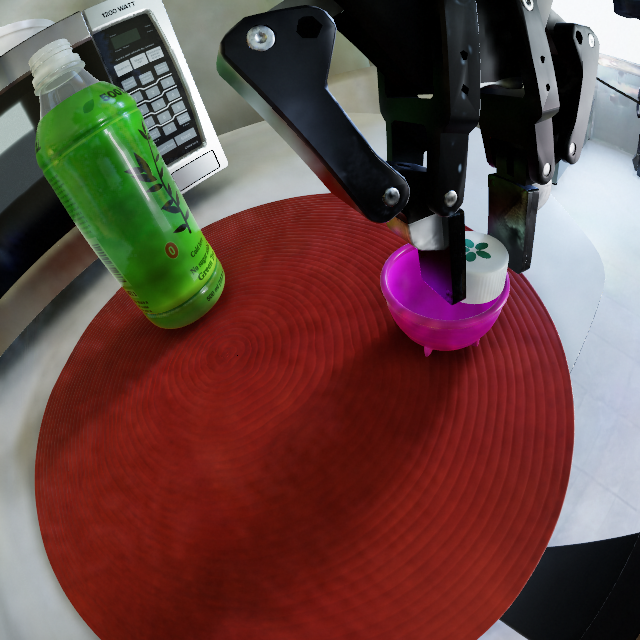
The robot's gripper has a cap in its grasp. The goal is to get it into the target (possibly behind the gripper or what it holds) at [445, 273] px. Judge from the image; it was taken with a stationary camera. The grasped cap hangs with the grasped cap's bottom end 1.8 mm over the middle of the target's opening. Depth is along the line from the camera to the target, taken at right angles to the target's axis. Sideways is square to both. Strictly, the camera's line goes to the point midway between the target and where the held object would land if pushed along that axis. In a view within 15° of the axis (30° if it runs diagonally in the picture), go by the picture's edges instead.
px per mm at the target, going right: 2.2
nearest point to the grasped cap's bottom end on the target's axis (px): [445, 270]
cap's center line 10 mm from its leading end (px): [472, 261]
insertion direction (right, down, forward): [0.25, 0.64, 0.73]
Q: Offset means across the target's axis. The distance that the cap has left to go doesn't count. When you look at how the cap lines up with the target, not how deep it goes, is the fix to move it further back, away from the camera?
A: Yes
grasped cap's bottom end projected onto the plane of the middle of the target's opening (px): [470, 283]
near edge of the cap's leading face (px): [469, 305]
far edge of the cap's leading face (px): [471, 259]
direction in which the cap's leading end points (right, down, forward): [0.24, 0.66, 0.71]
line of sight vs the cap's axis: 49°
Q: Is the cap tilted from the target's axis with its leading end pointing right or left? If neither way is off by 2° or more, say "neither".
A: neither
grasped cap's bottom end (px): [470, 280]
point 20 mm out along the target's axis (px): [446, 236]
